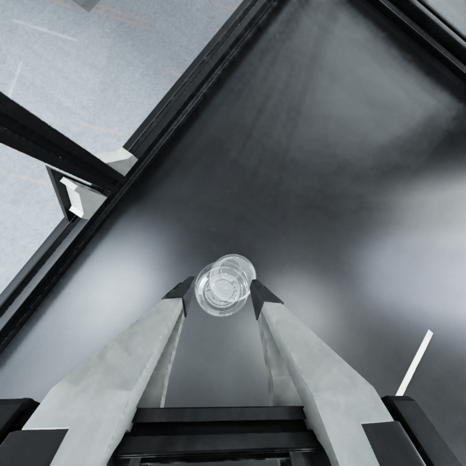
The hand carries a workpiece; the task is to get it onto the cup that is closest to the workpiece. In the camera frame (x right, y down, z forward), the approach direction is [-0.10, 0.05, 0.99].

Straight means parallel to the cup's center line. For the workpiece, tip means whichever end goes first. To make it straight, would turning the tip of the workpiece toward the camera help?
No

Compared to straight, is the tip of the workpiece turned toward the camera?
Yes

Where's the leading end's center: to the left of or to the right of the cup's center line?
left

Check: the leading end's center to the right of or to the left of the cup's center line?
left

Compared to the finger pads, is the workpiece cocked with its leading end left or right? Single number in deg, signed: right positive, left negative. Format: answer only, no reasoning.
0

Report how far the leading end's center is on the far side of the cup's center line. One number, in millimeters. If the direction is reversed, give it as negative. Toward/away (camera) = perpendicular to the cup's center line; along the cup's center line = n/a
4.2

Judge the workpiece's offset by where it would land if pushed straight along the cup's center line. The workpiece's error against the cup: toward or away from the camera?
Away

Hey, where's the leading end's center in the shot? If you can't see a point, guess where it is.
[222, 288]

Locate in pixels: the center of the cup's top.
[233, 278]

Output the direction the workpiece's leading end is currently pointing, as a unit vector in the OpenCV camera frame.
[-0.07, -0.07, 0.99]

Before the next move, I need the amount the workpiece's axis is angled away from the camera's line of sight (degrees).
24

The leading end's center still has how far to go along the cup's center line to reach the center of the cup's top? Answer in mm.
Can't tell exactly from this far: roughly 0 to 13 mm. A closer look would help.

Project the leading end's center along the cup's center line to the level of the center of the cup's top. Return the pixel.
[222, 285]

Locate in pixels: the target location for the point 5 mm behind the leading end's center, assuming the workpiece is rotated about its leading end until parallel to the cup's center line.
[222, 289]
